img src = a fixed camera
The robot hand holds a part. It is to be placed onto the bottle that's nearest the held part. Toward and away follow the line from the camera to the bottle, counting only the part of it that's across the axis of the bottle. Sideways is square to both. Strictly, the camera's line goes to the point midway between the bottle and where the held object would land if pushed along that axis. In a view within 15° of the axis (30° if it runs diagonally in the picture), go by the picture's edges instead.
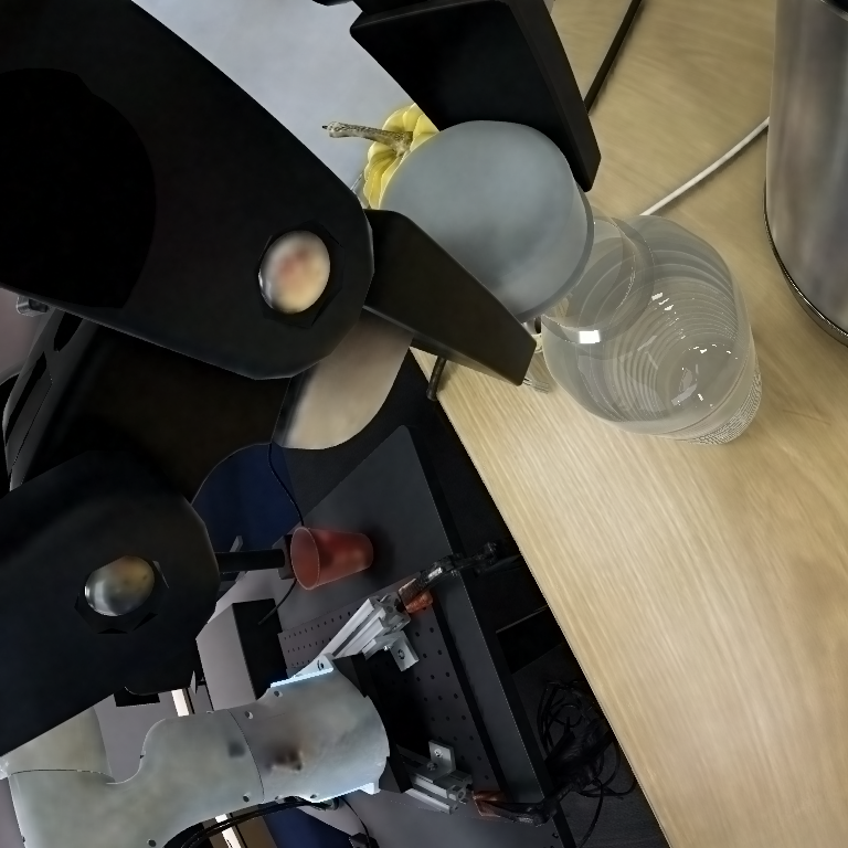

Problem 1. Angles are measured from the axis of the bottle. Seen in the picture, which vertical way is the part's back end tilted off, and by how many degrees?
Up, 13°
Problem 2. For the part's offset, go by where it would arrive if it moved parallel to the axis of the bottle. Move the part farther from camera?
Yes
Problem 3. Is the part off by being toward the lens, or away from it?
Toward the lens, 6.3 mm.
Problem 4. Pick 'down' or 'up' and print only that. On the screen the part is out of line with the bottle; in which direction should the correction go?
up
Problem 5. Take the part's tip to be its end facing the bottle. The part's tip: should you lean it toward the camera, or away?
toward
